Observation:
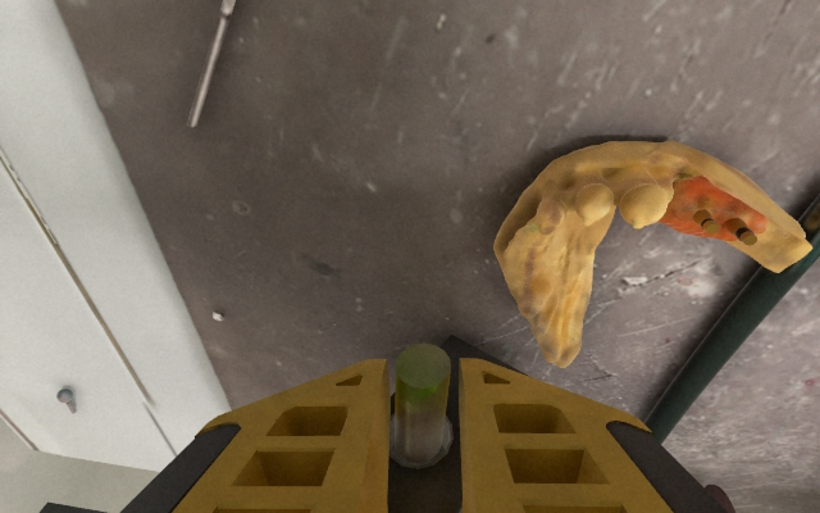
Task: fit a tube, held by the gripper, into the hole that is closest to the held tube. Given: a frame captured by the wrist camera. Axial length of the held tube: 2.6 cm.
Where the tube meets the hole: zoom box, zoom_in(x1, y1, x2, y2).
zoom_in(330, 323, 520, 513)
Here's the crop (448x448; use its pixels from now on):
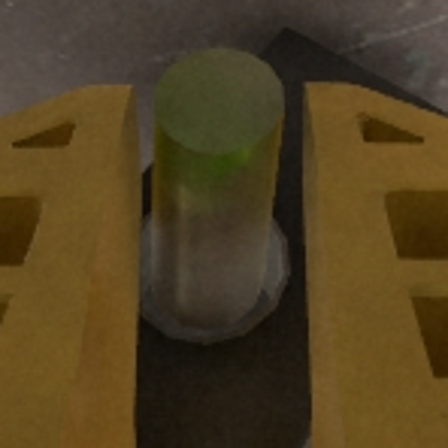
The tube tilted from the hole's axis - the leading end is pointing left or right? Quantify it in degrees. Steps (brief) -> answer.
Leading end at (207, 274)
20 mm back along its center line: (214, 147)
If it were straight, that would be at (212, 147)
The difference has a component of 1.9 px right
At about 11.12 px/mm, that's 1.9 / 11.12 = 0.2 mm
Its rear end leans asin(0.2 / 20) = 1° that way, so its leading end points left
=> left, 1 degree
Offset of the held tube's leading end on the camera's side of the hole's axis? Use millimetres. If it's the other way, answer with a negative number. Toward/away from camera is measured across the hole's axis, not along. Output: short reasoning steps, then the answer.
Leading end at (207, 274), hole at (207, 260)
Gap along the axis ≈ 2.8 mm
Pushed straight in, it lands at (206, 290)
Its miss has a component of 29.5 px closer to the camera
Scale that way ≈ 8.83 px/mm
Offset = 29.5 / 8.83 = 3.3 mm
=> 3.3
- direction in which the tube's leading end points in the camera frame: [-0.02, 0.82, 0.58]
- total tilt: 0 degrees
